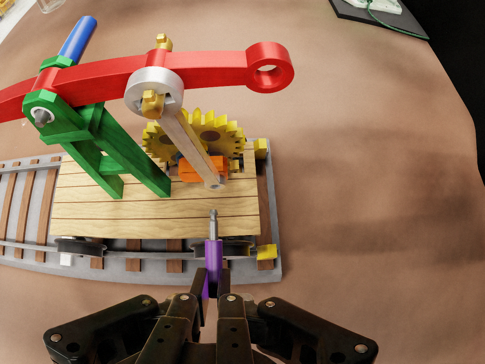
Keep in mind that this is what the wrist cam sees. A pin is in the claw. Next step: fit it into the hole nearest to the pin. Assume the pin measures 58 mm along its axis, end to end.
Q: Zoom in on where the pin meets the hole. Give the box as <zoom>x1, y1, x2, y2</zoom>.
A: <zoom>140, 140, 250, 250</zoom>
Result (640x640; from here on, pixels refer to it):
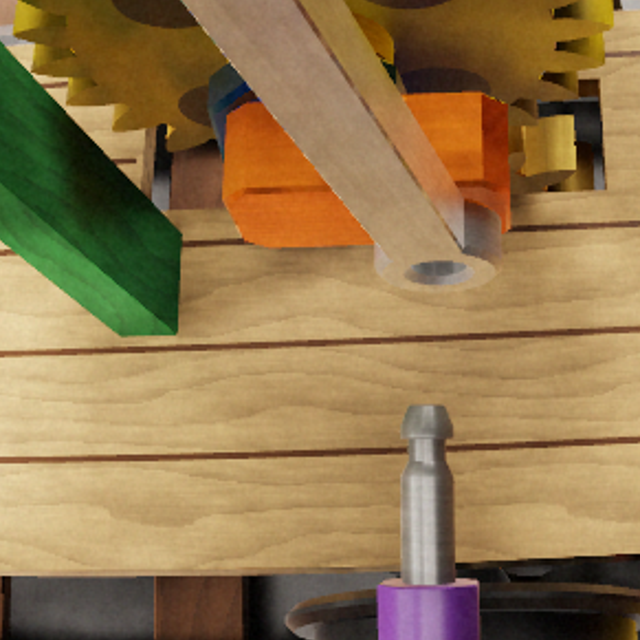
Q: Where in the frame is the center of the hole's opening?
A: (438, 272)
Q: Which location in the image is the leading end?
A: (426, 405)
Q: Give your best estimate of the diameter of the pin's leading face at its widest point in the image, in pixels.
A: 47
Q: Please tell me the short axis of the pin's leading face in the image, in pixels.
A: 1
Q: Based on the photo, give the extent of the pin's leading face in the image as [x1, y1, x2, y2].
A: [403, 404, 450, 405]
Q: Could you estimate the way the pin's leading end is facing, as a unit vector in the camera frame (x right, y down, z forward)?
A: [-0.01, -0.99, 0.13]
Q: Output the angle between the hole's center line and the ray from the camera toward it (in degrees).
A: 71
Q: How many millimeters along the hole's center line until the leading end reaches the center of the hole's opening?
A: 16.8 mm
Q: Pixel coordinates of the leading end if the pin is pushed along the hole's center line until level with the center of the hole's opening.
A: (423, 262)
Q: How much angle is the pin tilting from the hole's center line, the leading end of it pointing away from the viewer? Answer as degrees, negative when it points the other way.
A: -13
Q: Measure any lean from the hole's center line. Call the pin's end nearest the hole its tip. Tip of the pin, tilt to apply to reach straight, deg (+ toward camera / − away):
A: -13°
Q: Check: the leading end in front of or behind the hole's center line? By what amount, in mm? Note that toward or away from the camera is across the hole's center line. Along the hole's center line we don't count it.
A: 3.6 mm in front
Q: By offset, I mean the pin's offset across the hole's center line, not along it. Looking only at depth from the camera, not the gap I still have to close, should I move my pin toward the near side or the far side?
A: Toward the far side.
